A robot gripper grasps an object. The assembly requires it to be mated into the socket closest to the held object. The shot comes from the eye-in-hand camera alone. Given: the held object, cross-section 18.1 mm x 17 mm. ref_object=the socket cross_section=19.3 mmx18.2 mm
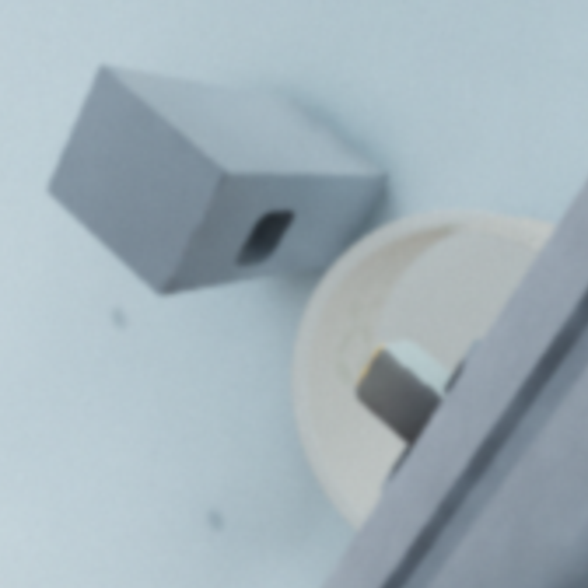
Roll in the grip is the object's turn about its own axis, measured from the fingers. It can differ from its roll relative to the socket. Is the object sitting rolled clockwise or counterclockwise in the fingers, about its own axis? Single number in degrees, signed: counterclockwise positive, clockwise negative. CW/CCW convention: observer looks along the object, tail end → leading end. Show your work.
Across its leading end, its midline runs from (363, 387) to (392, 339)
Square in the fingers, that would run from (363, 387) to (392, 339)
So it's rolled about 0°
=> 0
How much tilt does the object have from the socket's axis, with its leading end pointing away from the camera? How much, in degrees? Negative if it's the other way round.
8
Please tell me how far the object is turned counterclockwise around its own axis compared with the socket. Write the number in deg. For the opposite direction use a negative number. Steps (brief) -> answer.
Across its leading end, its midline runs from (363, 387) to (392, 339)
Matched to the socket, that would run from (363, 387) to (392, 339)
So it's rolled about 0°
=> 0
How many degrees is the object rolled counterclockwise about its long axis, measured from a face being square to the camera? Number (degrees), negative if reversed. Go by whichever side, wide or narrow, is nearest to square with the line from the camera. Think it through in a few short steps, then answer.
Across its leading end, its midline runs from (363, 387) to (392, 339)
Square to the camera, that would run from (357, 387) to (397, 340)
So it's rolled about 26° counterclockwise
=> 26
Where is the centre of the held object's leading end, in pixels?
(377, 363)
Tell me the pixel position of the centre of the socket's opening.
(265, 238)
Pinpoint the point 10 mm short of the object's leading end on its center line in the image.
(404, 387)
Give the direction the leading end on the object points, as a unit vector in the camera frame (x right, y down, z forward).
[-0.73, -0.60, 0.34]
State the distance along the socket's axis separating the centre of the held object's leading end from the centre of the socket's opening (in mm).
50.7
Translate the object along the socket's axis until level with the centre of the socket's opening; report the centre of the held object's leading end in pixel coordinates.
(243, 246)
